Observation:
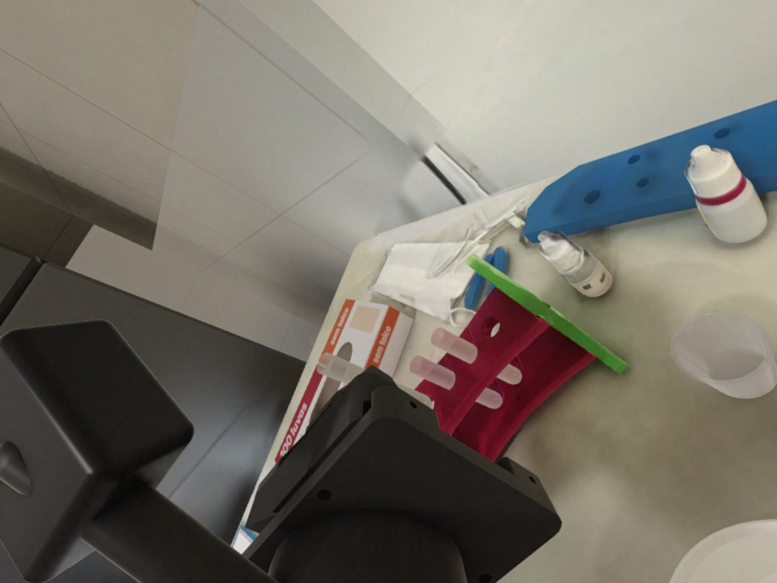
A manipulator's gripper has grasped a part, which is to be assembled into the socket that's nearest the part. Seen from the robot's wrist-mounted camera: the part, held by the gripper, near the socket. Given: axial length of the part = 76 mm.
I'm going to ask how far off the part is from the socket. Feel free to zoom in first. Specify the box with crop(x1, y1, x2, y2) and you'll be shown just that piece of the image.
crop(380, 370, 480, 470)
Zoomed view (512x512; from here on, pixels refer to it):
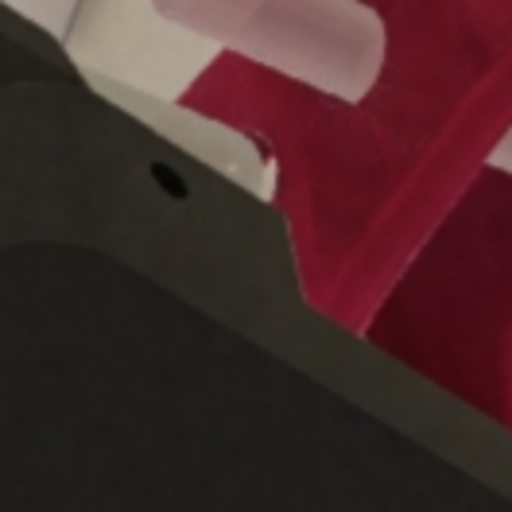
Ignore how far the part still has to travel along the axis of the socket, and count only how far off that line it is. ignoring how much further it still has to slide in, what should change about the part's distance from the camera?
make it farther
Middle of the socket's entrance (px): (234, 180)
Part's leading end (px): (250, 189)
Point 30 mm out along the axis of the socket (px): (47, 106)
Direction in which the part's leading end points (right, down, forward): [0.76, 0.44, 0.48]
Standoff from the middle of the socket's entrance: 2.4 mm
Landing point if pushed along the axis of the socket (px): (264, 194)
